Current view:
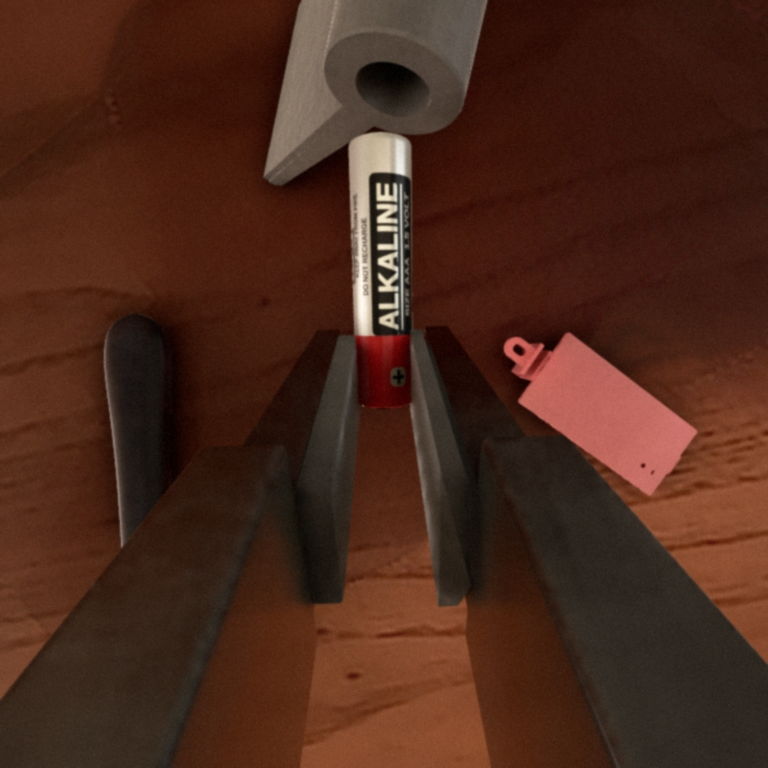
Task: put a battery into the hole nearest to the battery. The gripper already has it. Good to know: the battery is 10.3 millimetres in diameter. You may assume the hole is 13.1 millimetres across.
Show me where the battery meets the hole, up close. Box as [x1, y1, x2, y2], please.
[120, 0, 590, 470]
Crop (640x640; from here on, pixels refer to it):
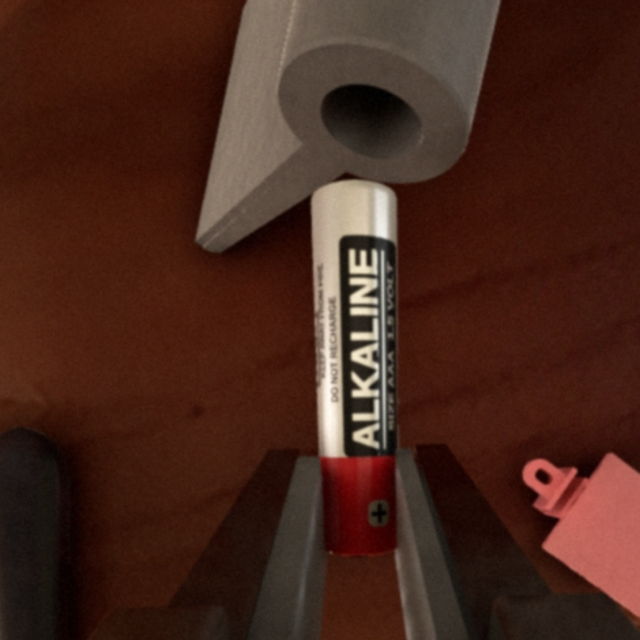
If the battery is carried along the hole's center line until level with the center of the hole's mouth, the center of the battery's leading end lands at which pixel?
[372, 110]
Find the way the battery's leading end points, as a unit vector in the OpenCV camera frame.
[-0.02, -0.99, -0.16]
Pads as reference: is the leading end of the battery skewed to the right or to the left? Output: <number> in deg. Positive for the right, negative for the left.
1
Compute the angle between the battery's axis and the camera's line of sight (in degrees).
69
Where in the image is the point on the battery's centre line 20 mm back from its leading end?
[357, 367]
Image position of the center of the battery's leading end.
[353, 196]
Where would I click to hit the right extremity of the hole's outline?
[422, 141]
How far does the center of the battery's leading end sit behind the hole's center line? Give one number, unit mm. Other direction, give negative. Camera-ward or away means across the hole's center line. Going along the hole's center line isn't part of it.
-2.6
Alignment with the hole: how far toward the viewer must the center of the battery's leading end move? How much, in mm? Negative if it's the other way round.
-2.6
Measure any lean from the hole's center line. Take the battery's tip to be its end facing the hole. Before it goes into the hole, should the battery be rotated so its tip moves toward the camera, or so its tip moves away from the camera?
It should be rotated so its tip moves away from the camera.
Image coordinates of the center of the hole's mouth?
[371, 125]
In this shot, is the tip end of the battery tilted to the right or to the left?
It's tilted to the left.
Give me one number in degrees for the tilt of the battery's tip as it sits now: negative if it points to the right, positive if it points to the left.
+15°
